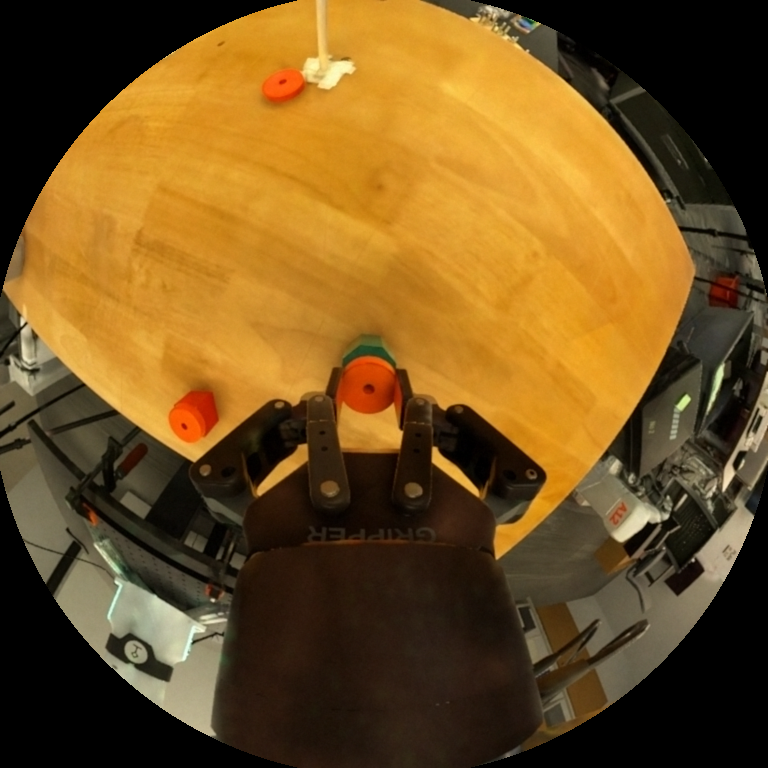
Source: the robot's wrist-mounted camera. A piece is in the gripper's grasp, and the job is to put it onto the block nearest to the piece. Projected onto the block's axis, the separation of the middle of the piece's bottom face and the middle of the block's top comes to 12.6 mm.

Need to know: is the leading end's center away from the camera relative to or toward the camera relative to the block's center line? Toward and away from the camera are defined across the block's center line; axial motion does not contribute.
away

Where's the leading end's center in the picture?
(368, 382)

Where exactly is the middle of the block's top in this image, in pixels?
(368, 372)

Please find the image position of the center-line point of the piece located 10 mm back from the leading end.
(368, 389)

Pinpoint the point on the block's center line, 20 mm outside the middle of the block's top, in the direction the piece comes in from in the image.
(369, 383)

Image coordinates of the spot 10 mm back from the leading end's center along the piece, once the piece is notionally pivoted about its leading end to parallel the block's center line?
(369, 388)

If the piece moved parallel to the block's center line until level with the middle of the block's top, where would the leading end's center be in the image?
(368, 375)
